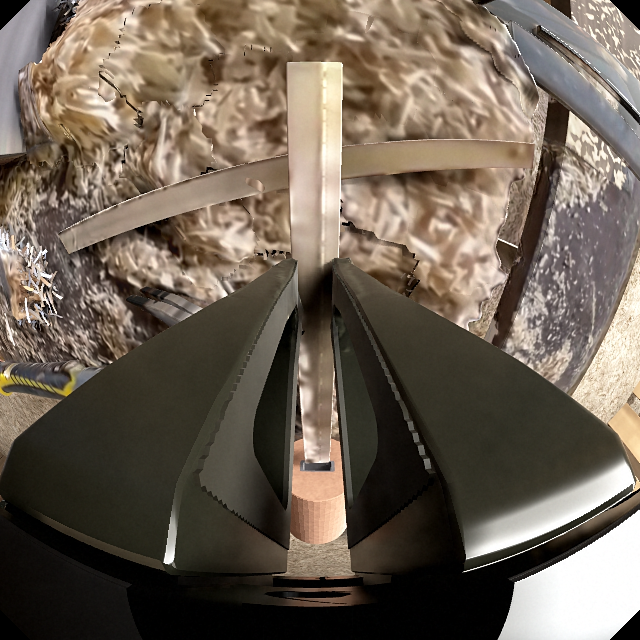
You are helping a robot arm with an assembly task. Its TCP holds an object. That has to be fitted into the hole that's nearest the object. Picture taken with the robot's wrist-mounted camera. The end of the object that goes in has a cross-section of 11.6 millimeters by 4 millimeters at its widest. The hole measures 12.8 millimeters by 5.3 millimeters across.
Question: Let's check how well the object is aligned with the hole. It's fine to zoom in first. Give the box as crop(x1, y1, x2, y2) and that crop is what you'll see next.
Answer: crop(270, 370, 390, 490)
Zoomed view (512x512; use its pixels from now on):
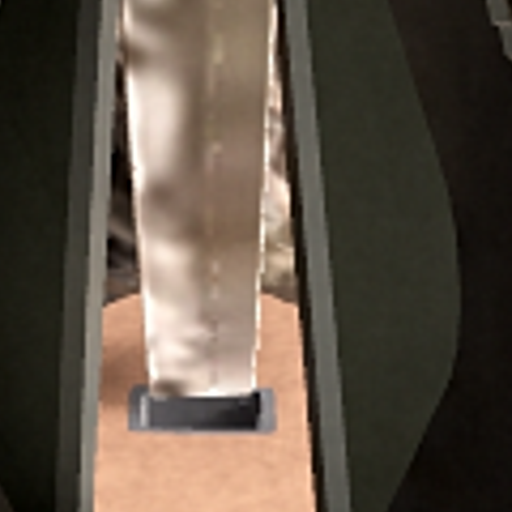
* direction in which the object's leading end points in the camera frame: [0.00, 0.90, 0.44]
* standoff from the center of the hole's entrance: 7.0 mm

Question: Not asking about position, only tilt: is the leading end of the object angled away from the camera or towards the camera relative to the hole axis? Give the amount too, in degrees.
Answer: towards, 0.3°

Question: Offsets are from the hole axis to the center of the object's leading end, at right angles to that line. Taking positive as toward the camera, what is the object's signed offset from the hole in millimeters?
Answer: +1.7 mm
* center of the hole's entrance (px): [202, 410]
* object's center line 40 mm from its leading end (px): [196, 94]
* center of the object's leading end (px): [201, 385]
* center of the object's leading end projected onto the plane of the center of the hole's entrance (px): [200, 422]
